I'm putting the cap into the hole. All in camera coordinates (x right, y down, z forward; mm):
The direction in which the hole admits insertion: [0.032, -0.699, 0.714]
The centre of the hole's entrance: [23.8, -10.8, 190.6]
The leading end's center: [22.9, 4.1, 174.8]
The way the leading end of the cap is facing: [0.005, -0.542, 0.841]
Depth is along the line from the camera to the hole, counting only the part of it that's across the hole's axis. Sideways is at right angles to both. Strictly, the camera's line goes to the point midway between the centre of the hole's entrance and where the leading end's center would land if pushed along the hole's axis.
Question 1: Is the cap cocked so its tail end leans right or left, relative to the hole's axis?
Right
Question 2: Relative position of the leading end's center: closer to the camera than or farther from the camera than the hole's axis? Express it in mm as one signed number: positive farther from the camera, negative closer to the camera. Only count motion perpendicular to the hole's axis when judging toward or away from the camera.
-0.5
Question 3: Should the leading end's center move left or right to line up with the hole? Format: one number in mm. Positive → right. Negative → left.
0.1
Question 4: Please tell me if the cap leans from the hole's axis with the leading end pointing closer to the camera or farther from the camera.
Farther
